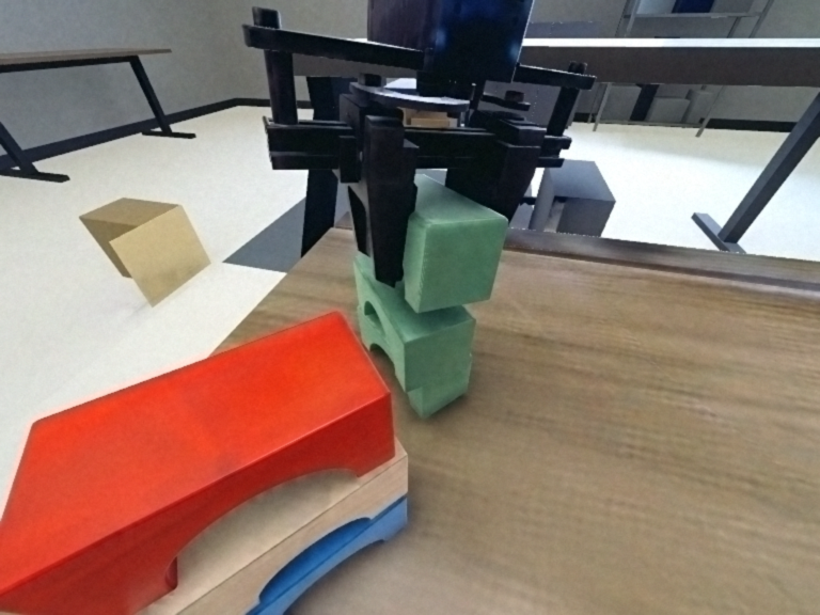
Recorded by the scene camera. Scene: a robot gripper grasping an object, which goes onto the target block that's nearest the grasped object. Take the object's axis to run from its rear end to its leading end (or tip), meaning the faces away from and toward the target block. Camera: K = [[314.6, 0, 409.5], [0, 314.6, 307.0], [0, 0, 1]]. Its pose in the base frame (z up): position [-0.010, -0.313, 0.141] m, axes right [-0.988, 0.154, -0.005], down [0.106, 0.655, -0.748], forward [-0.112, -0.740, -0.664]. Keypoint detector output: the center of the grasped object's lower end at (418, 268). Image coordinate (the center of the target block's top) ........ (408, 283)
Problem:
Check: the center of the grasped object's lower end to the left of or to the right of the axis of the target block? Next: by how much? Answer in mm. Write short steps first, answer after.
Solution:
Leading end at (418, 268), target block at (408, 283)
Gap along the axis ≈ 6.7 mm
Pushed straight on, it lands at (418, 281)
Its miss has a component of 9.9 px right
Scale that way ≈ 2.36 px/mm
Offset = 9.9 / 2.36 = 4.2 mm
So: right, 4.2 mm
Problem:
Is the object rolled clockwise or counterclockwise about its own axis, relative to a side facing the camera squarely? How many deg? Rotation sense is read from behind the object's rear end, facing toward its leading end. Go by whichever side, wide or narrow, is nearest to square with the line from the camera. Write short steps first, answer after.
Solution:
Across its leading end, its midline runs from (384, 273) to (448, 263)
Square to the camera, that would run from (383, 265) to (453, 271)
So it's rolled about 27° counterclockwise
So: counterclockwise, 27 degrees
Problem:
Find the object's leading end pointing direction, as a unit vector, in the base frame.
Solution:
[0.08, 0.11, -0.99]
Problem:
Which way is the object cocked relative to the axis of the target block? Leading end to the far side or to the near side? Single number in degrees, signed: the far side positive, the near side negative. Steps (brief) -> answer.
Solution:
Leading end at (418, 268)
30 mm back along its center line: (424, 193)
If it were straight, that would be at (419, 196)
The difference has a component of 4.2 px to the far side
At about 1.12 px/mm, that's 4.2 / 1.12 = 3.8 mm
Its rear end leans asin(3.8 / 30) = 7° that way, so its leading end points to the near side
So: -7
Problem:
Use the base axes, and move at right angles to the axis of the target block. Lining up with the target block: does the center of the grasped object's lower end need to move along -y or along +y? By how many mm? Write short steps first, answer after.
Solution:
Move right ≈ -4.2 mm, along [-0.99, 0.16, 0.00]
Move to the far side ≈ -1.7 mm, along [-0.16, -0.99, 0.00]
y: -4.2 × 0.16 + -1.7 × -0.99 = 1.0 mm
So: +y, 1.0 mm
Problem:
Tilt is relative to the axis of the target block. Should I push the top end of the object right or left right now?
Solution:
Left
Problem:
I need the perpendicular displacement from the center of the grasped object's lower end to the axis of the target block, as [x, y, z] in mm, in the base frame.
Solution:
[4.4, 1.0, 0.0]
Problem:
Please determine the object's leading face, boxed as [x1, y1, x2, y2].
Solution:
[362, 237, 490, 316]
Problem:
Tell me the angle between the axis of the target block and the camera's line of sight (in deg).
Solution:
53 degrees
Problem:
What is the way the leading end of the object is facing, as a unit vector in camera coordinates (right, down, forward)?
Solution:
[-0.06, 0.82, 0.56]
